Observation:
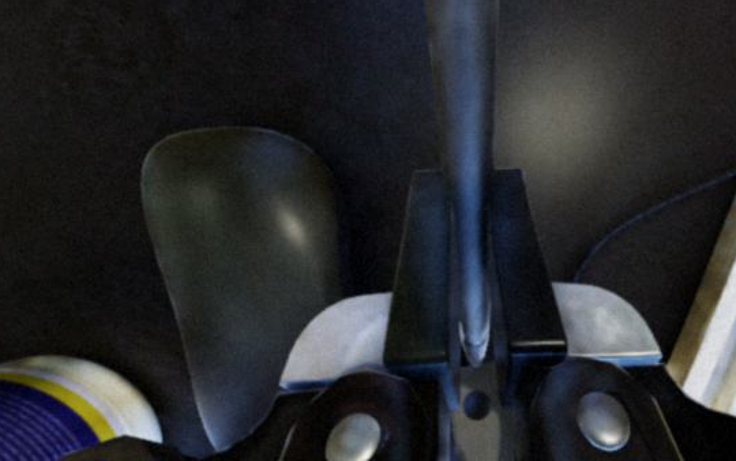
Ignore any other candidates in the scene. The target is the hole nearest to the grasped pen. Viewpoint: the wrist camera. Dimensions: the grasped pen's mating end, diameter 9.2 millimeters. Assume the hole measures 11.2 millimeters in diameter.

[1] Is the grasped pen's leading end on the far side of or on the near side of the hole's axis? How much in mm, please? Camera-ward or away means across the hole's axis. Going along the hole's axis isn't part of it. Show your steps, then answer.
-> Leading end at (475, 361), hole at (476, 404)
Gap along the axis ≈ 23.9 mm
Pushed straight in, it lands at (476, 392)
Its miss has a component of 12.2 px to the far side
Scale that way ≈ 2.59 px/mm
Offset = 12.2 / 2.59 = 4.7 mm
Answer: 4.7 mm to the far side
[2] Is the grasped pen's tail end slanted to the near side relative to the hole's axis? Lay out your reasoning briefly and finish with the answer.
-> If it were straight, the grasped pen would be seen about 29° from end-on
It's seen about 25° from end-on
Its tail end leans 29 - 25 = 4° to the near side, so its leading end points to the far side
Answer: yes
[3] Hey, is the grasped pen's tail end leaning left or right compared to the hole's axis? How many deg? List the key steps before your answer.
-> Leading end at (475, 361)
50 mm back along its center line: (472, 268)
If it were straight, that would be at (473, 256)
The difference has a component of 1.9 px left
At about 4.08 px/mm, that's 1.9 / 4.08 = 0.5 mm
Its tail end leans asin(0.5 / 50) = 1° that way, so its leading end points right
Answer: 1° left
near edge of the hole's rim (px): (477, 420)
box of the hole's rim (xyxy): [462, 390, 491, 420]
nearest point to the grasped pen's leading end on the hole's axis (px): (476, 374)
